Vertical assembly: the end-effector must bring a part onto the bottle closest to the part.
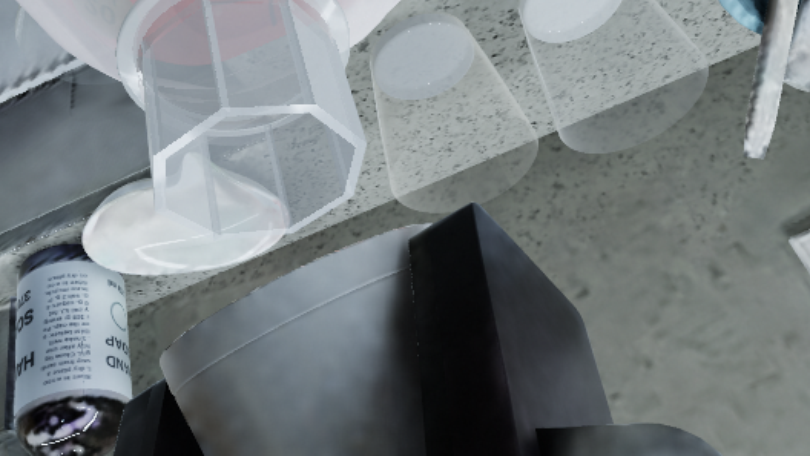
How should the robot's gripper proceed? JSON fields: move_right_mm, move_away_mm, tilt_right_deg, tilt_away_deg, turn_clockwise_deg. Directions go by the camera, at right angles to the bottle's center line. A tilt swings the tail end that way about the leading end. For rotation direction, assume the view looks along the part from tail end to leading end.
{"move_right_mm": -2.2, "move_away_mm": 4.6, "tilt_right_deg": -13, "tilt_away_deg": -20, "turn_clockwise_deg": 0}
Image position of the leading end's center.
(305, 293)
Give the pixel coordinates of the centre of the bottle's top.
(261, 178)
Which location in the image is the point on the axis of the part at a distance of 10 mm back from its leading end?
(344, 379)
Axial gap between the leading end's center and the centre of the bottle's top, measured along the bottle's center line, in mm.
20.3 mm
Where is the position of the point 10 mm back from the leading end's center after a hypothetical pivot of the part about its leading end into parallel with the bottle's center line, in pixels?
(323, 379)
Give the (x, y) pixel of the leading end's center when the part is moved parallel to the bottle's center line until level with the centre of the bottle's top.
(274, 151)
